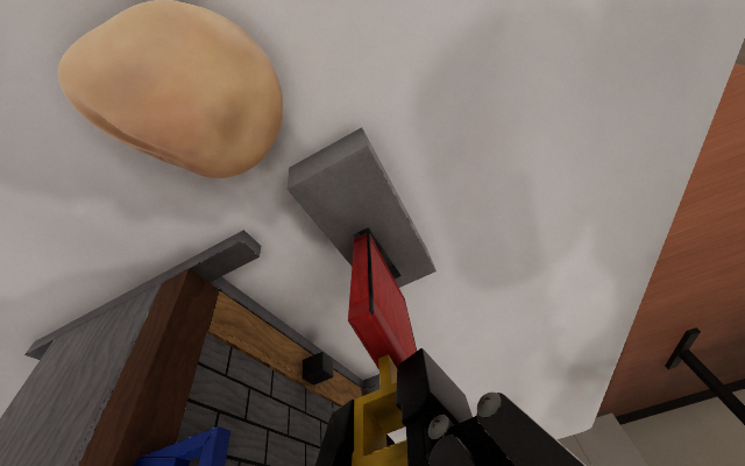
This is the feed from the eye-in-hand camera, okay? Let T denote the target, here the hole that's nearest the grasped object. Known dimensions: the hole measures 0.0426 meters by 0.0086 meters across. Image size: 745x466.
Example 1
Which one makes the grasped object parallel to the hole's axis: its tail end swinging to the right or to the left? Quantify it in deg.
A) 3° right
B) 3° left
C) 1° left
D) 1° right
A
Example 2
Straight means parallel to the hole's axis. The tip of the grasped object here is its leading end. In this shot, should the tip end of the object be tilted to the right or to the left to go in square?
It should be tilted to the left.
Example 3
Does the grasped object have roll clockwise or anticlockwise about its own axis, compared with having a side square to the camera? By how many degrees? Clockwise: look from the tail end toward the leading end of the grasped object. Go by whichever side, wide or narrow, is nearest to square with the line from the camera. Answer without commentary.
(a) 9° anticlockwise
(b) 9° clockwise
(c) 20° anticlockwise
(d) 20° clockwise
c
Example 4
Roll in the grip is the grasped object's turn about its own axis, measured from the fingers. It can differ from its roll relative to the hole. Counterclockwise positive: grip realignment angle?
+15°
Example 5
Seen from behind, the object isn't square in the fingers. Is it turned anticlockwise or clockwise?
clockwise
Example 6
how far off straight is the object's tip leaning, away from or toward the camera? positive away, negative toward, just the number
+22°
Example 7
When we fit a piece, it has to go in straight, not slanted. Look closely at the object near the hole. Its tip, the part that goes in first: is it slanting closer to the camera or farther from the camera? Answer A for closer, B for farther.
B
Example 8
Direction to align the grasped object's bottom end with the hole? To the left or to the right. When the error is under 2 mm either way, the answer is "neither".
neither
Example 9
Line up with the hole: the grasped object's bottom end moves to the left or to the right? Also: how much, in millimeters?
0.7 mm right
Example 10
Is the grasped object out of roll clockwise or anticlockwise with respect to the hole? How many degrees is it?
1° clockwise
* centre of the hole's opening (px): (378, 256)
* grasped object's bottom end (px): (380, 269)
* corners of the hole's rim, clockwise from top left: (352, 234), (368, 227), (401, 275), (387, 281)
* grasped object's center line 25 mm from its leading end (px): (383, 295)
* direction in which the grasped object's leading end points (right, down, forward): [-0.03, -0.34, 0.94]
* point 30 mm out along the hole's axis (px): (390, 303)
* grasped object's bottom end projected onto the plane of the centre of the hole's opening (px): (377, 257)
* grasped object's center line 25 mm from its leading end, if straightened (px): (390, 310)
